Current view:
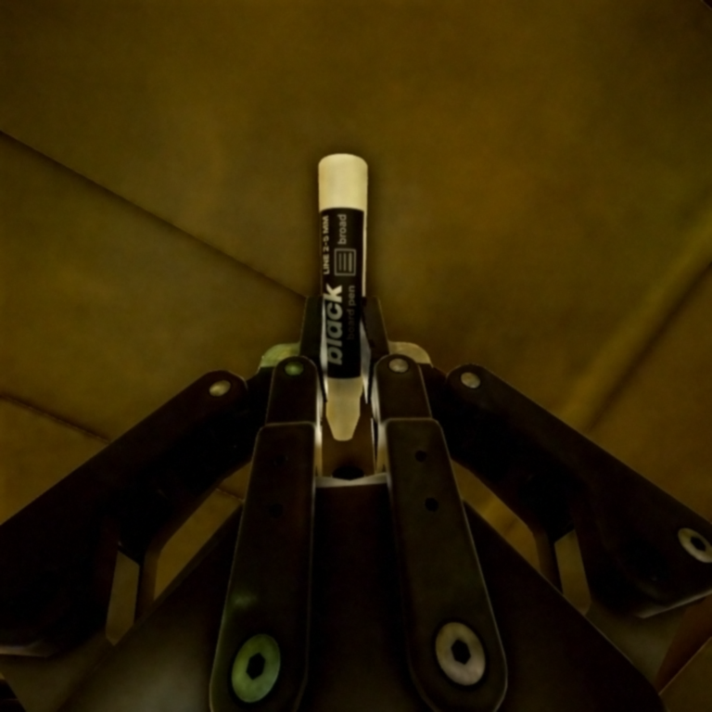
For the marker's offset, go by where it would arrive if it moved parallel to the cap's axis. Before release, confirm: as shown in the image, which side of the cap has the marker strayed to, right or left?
Left
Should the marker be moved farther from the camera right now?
Yes
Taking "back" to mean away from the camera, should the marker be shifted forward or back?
back
